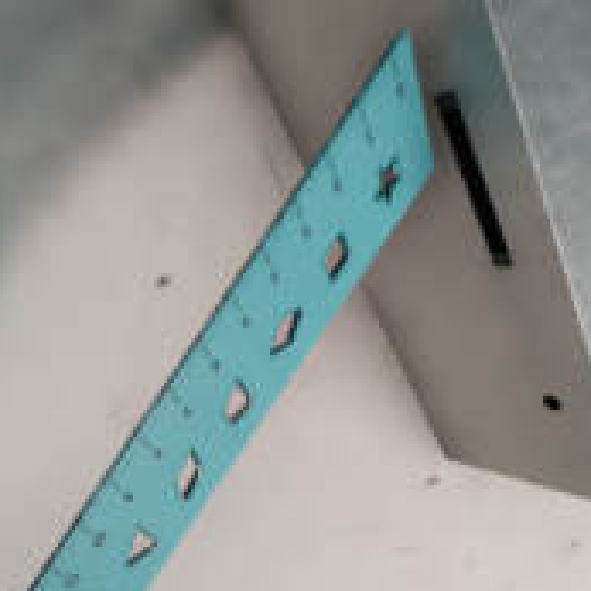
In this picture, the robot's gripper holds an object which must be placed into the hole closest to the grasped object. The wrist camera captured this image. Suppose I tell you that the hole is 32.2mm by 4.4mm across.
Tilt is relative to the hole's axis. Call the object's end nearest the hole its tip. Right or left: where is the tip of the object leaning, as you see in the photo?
left

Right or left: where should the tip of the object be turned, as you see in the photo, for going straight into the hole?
right

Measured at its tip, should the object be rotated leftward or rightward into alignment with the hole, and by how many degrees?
Rightward, 11°

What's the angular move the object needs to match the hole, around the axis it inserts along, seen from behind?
19 degrees counterclockwise

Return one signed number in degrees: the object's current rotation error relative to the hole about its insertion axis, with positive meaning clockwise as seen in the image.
19

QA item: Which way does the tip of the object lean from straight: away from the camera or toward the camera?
The tip leans 4° away from the camera.

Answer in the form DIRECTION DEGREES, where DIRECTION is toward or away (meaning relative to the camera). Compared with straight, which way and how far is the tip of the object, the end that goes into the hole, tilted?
away 4

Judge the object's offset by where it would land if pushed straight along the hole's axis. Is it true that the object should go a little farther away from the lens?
Yes

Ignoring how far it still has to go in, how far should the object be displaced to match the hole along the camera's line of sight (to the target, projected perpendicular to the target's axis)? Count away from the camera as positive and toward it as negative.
+7 mm

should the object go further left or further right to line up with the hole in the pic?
further right
